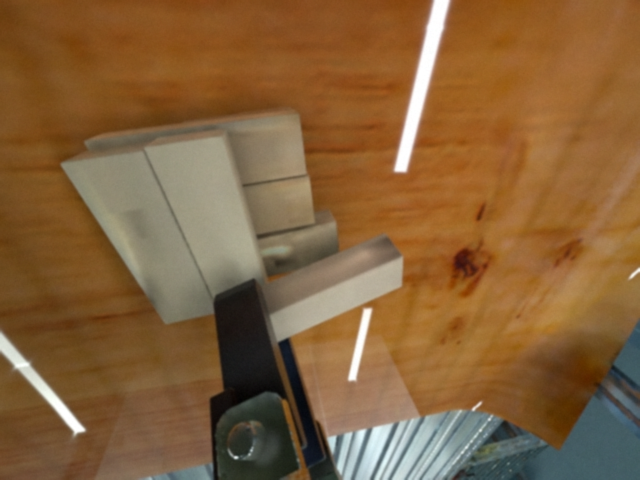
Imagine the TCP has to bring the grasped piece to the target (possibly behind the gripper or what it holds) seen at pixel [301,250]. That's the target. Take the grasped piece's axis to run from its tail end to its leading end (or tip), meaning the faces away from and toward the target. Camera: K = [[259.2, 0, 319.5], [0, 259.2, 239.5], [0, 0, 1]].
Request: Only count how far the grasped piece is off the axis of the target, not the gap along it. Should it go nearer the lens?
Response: Yes
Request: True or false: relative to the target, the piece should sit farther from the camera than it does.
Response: False
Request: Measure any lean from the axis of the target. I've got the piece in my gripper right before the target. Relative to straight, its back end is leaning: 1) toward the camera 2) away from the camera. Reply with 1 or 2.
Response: 2
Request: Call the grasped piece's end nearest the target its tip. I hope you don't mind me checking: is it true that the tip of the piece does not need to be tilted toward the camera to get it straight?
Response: Yes
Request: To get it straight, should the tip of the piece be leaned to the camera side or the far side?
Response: Lean it 13.3° to the far side.
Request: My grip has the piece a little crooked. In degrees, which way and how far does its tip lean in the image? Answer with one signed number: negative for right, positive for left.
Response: 5.6°
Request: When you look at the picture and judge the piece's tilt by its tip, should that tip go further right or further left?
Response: The tip should go further right.
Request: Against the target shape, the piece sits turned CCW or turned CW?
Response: CCW
